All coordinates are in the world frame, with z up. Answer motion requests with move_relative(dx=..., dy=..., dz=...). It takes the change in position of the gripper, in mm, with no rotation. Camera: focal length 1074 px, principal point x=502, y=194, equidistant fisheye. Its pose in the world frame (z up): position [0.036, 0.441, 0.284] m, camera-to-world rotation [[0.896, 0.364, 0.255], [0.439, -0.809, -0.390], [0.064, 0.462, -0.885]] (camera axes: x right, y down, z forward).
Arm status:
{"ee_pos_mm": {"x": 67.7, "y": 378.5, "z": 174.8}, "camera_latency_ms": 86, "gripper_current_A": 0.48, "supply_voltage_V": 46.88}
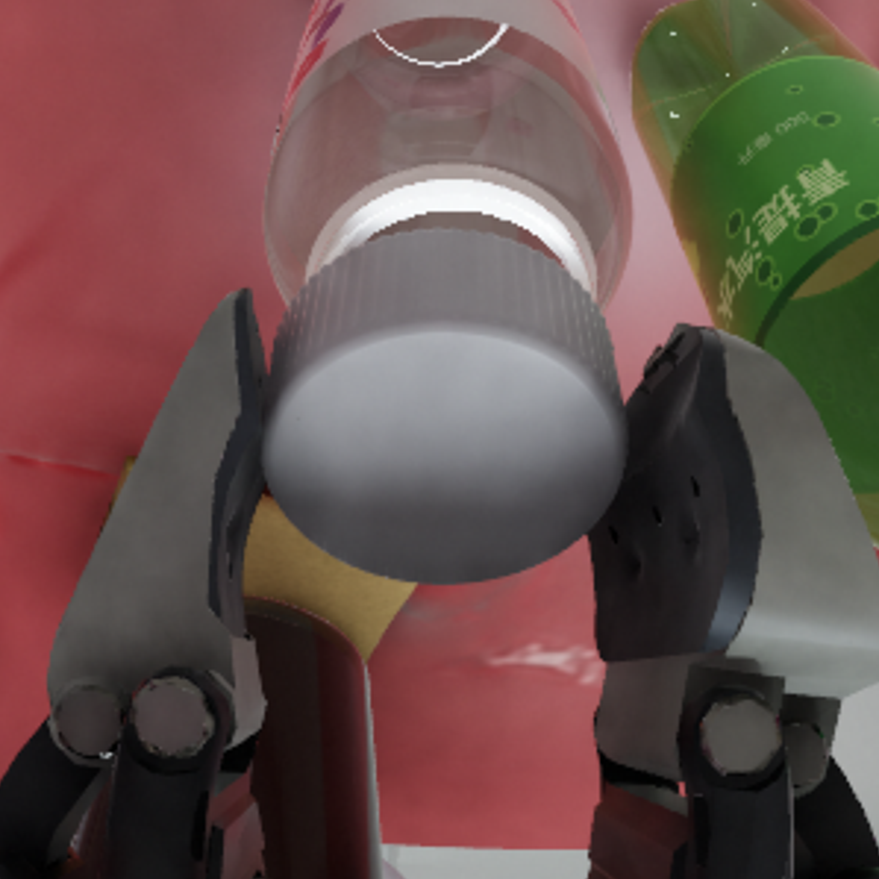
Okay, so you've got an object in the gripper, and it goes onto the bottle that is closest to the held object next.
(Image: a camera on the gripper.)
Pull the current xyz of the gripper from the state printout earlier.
{"x": 67.7, "y": 378.5, "z": 174.8}
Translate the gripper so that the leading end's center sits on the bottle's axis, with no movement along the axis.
move_relative(dx=4.5, dy=-5.6, dz=0.0)
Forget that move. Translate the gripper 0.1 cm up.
move_relative(dx=0.0, dy=0.0, dz=1.0)
